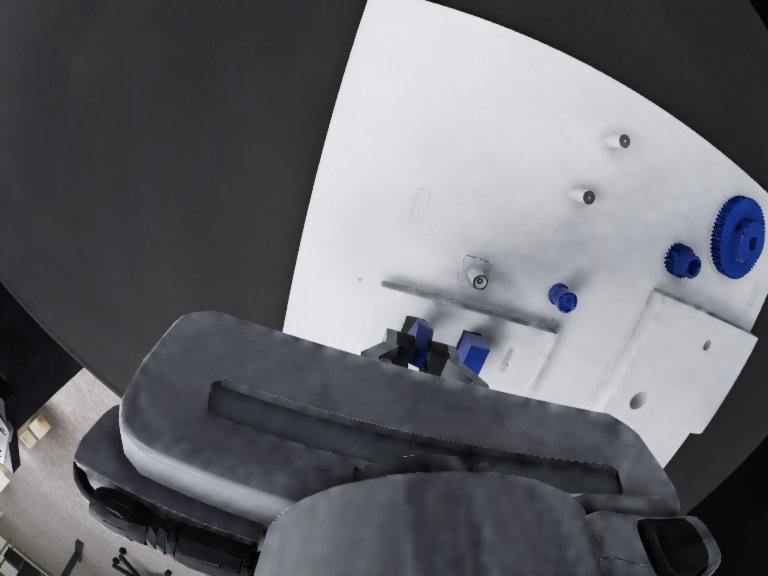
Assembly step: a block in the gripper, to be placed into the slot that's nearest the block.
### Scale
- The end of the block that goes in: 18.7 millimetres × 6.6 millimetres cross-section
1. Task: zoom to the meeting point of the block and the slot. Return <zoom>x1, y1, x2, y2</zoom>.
<zoom>350, 280, 450, 380</zoom>
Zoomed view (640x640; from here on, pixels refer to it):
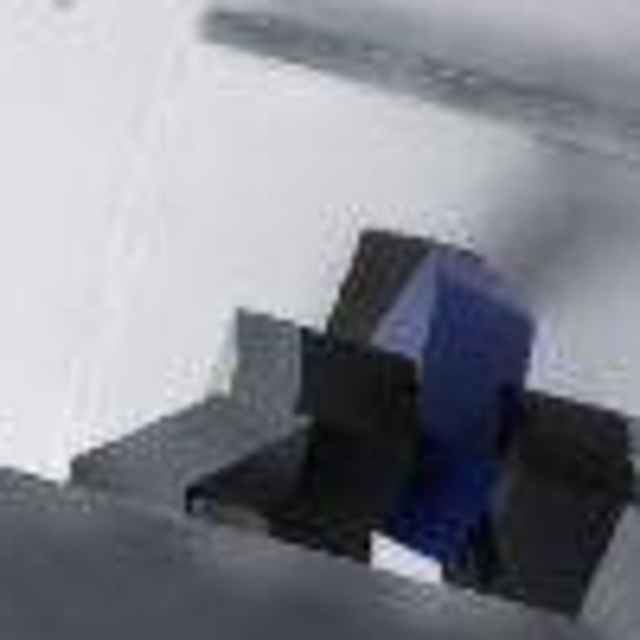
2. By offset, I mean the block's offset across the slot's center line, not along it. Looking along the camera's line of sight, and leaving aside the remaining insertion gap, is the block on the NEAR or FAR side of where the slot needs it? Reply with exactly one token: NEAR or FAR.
NEAR
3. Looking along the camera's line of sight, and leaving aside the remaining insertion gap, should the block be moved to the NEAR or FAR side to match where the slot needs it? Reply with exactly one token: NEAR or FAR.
FAR
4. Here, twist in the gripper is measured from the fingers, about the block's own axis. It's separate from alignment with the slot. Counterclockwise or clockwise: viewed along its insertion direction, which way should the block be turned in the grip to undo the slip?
It should be turned counterclockwise in the grip.
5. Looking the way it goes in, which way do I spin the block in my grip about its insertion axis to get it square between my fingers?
Counterclockwise
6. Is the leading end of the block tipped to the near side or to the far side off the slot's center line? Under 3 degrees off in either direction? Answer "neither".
neither
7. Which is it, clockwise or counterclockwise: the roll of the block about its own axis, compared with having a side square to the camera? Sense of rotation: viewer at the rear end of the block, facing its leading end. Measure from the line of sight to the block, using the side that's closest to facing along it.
Clockwise
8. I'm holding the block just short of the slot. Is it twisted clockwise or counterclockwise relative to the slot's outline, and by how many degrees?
Clockwise, 14 degrees.
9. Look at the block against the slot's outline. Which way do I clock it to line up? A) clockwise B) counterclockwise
B
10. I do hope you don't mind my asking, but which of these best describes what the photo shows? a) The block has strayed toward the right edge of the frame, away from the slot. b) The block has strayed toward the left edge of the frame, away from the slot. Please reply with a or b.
a
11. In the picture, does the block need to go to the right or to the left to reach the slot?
It needs to go to the left.
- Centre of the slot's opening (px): (386, 353)
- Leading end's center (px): (414, 339)
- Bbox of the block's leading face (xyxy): [328, 239, 501, 434]
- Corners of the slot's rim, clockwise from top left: (375, 245), (465, 269), (397, 456), (310, 434)
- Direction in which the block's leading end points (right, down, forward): [0.03, -0.35, 0.94]
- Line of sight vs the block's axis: 27 degrees
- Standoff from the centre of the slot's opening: 6.7 mm
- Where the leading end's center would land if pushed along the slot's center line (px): (410, 304)
